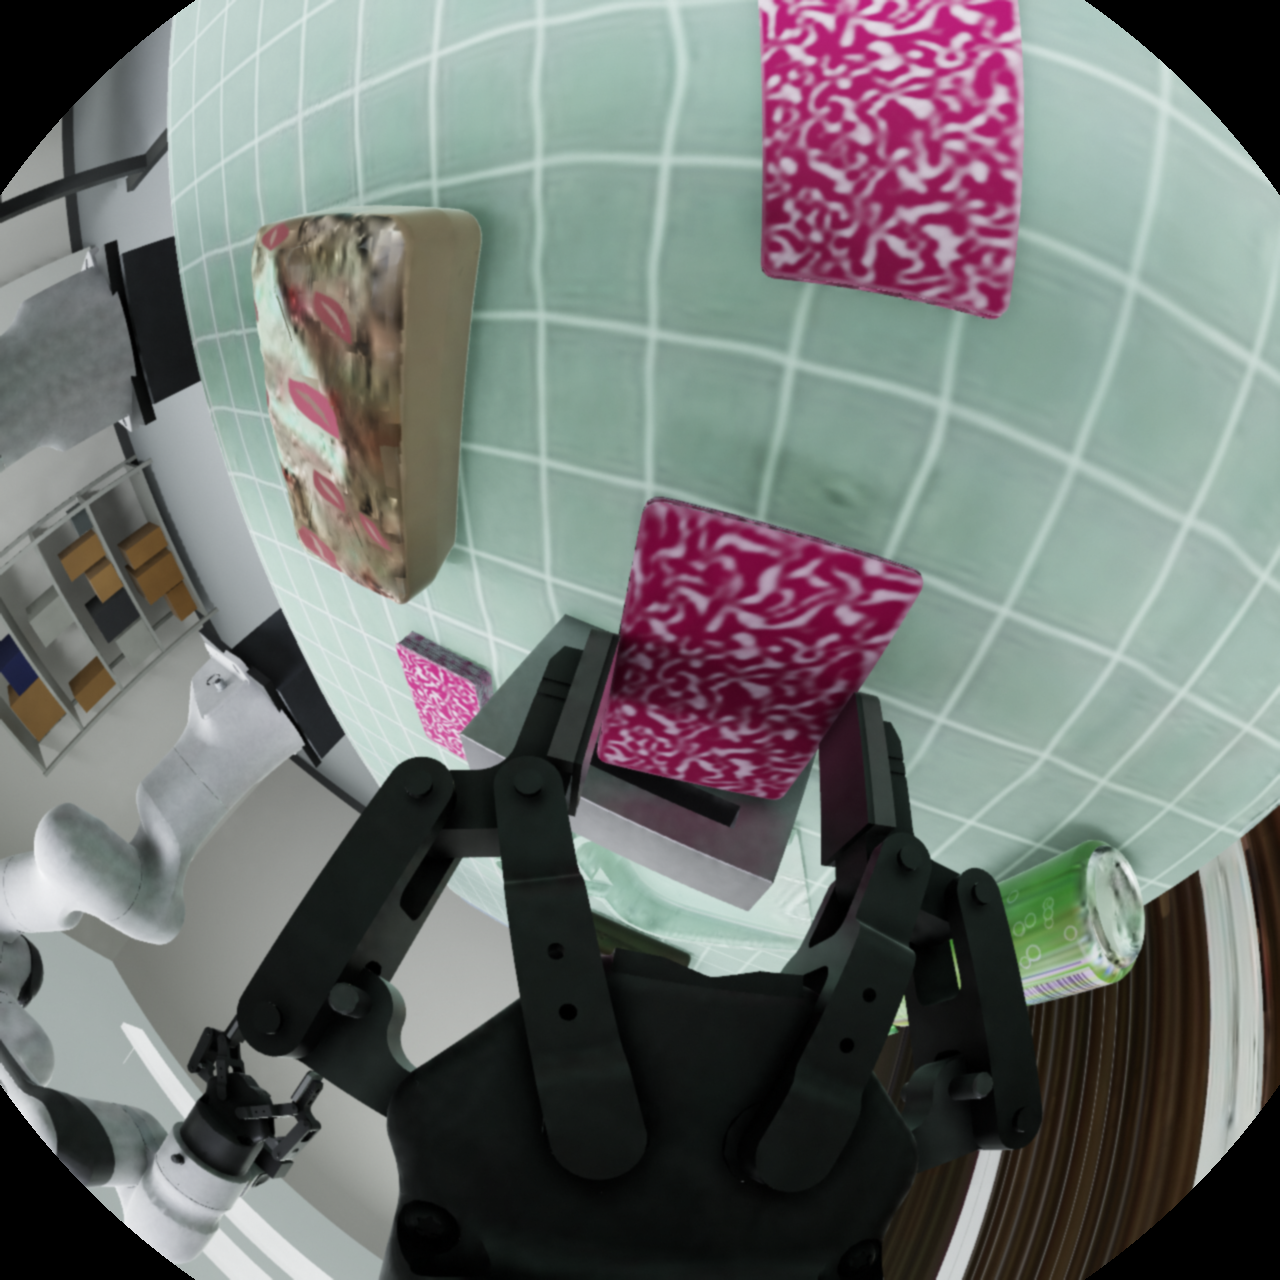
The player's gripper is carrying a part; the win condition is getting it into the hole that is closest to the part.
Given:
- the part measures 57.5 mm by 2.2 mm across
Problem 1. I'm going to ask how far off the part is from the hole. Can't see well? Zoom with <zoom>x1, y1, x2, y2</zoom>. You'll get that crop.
<zoom>500, 480, 950, 930</zoom>
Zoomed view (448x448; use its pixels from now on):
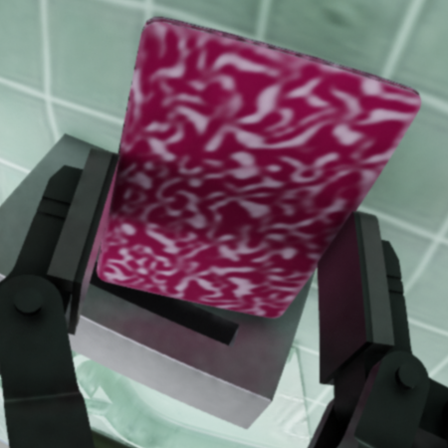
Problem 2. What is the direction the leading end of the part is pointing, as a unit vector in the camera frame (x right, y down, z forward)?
[-0.16, 0.70, 0.69]
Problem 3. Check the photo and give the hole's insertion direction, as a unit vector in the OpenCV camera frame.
[-0.09, 0.71, 0.70]
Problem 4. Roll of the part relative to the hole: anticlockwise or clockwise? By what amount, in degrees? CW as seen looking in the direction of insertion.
Anticlockwise, 15°
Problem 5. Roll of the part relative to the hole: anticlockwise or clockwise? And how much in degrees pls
Anticlockwise, 15°
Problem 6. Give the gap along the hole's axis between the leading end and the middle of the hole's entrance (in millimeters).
3.2 mm
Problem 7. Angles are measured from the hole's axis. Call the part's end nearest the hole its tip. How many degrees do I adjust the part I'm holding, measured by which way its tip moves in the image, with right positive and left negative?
4°
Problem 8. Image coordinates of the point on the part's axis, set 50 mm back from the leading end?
(236, 190)
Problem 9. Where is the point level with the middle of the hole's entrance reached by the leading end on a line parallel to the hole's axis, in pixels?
(185, 304)
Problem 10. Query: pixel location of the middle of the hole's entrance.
(141, 294)
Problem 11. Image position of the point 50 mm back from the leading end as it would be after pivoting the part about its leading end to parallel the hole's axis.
(220, 188)
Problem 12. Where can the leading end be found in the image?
(186, 299)
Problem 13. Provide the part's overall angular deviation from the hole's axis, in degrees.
4°
